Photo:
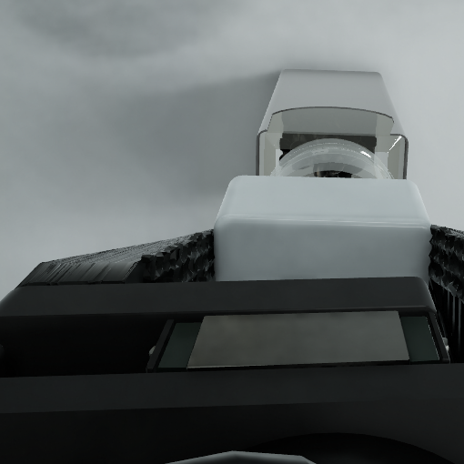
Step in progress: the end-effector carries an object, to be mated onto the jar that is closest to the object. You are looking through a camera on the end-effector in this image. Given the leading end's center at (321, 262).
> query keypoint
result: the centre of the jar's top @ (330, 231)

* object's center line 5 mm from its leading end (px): (321, 271)
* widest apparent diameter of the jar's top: 146 px
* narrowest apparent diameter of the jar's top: 131 px

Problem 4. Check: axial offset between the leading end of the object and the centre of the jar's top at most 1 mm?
no
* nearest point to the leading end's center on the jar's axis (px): (330, 259)
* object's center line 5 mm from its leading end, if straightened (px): (321, 271)

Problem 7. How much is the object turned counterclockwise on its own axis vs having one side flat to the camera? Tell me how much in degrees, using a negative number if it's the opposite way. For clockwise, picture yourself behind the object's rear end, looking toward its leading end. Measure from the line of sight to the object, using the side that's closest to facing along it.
-1

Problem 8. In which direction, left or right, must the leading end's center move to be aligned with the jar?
right

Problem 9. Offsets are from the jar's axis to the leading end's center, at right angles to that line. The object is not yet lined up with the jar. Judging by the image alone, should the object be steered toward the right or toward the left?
Toward the right

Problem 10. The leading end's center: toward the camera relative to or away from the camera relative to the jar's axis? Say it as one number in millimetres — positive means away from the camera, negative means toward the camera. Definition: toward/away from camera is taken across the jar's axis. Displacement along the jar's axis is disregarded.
0.7

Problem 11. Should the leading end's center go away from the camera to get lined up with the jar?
no

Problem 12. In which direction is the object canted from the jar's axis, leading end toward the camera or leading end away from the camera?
toward
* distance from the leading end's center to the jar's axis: 3.0 mm
